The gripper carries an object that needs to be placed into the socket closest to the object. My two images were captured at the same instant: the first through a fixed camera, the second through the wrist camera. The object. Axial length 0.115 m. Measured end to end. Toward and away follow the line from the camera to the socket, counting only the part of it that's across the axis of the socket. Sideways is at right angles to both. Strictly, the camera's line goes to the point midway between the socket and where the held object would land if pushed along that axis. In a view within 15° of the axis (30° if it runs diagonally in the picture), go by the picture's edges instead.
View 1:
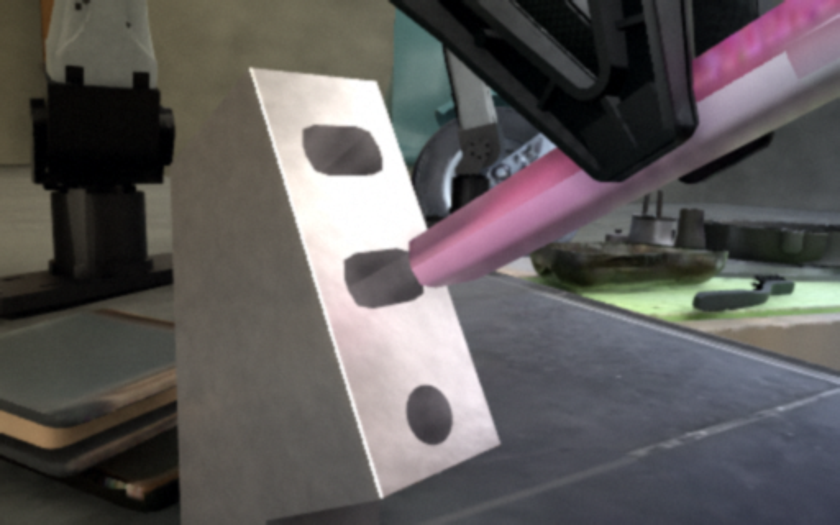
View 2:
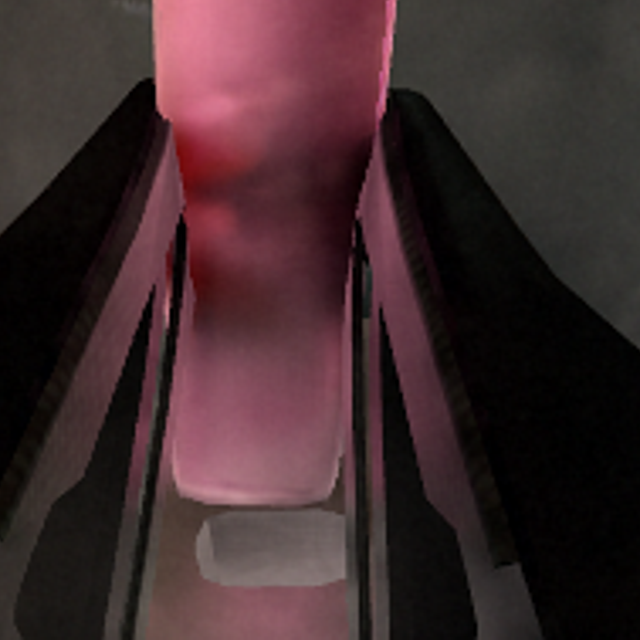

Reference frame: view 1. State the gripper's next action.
Swing the object's back end 4° away from the camera, pivoting on its leading end. Move the object 2.9 mm up in the image and 1.3 mm toward the camera. Then push it straight in.
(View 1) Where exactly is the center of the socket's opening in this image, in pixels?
(385, 277)
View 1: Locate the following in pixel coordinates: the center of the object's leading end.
(447, 258)
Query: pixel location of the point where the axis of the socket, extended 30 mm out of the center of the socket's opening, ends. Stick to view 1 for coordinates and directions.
(478, 223)
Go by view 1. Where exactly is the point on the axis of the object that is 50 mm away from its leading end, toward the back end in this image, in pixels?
(654, 146)
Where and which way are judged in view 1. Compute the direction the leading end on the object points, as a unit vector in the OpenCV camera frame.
[-0.58, 0.33, 0.75]
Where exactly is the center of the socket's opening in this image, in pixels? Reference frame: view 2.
(275, 547)
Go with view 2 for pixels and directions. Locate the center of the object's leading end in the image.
(255, 472)
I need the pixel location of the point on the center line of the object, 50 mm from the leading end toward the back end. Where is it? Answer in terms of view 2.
(265, 201)
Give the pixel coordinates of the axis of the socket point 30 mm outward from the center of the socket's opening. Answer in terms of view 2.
(266, 438)
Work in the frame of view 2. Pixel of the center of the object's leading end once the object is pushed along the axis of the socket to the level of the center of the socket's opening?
(261, 533)
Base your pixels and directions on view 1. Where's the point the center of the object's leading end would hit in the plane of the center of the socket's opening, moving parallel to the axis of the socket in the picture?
(395, 286)
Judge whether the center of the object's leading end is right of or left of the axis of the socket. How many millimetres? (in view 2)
Left, 1.7 mm
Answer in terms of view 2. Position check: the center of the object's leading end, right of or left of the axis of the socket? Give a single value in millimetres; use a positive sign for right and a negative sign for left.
-1.7
